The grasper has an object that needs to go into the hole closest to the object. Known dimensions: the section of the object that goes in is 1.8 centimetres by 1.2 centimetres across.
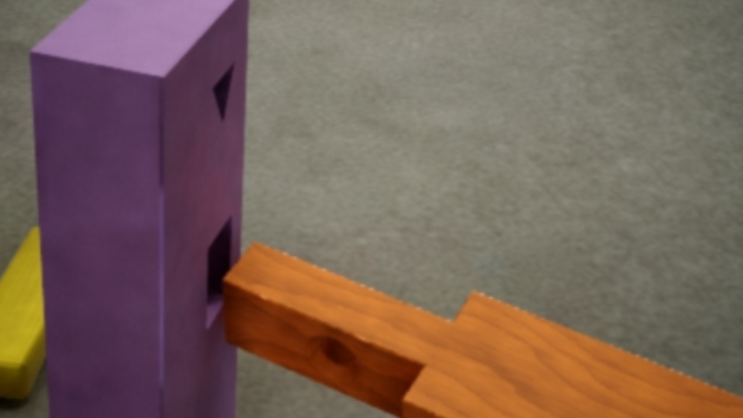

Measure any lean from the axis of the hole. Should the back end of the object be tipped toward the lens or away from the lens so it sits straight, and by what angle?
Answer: Away from the lens, 7°
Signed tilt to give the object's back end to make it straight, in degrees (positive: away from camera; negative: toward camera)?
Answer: +7°
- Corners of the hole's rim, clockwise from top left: (231, 214), (229, 294), (206, 331), (207, 248)
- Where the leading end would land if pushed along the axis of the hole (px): (223, 288)
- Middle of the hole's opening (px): (219, 272)
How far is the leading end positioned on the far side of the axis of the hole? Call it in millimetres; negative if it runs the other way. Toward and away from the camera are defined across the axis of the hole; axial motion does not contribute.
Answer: 5.2
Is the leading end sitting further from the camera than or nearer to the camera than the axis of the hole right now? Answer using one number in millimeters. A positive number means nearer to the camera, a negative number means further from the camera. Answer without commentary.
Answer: -5.2
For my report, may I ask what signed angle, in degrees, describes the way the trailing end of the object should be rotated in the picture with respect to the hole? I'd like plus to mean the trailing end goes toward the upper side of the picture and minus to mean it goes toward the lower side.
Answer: +10°
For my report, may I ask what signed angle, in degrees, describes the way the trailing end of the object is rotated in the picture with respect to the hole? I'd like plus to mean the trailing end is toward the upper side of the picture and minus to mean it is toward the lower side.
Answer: -10°
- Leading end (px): (239, 291)
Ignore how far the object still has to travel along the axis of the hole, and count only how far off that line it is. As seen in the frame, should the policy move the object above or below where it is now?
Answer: Above
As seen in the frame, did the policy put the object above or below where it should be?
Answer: Below
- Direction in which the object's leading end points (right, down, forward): [-0.88, -0.34, 0.32]
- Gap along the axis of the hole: 3.3 mm
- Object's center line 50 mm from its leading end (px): (473, 390)
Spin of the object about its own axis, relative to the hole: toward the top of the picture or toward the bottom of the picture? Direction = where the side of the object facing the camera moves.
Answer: Down
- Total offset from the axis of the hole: 5.9 mm
